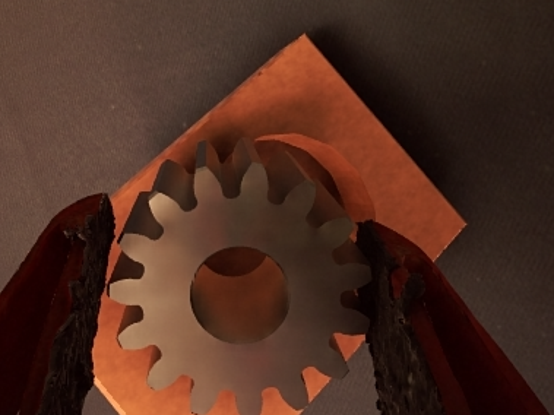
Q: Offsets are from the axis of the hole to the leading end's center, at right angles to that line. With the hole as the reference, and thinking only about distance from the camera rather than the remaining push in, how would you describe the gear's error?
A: Closer to the camera than the target
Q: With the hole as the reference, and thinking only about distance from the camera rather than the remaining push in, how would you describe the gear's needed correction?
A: Further from the camera
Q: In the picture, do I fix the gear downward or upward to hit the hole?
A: Fix it upward in the picture.
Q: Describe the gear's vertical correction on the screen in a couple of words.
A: Move it up
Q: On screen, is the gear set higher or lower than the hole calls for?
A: lower
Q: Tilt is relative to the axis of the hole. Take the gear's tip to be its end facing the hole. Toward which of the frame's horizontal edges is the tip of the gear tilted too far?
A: Toward the top edge
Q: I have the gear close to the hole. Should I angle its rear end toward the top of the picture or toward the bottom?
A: Top
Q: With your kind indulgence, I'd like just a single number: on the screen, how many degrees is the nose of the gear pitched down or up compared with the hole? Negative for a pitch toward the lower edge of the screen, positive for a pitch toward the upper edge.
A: +17°
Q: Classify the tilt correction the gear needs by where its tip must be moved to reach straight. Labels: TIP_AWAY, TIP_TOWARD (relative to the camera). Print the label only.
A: TIP_TOWARD
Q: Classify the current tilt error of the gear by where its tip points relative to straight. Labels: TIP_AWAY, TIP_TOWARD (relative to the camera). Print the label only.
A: TIP_AWAY
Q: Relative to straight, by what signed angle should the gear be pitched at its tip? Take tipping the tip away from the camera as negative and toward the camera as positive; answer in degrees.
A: +9°
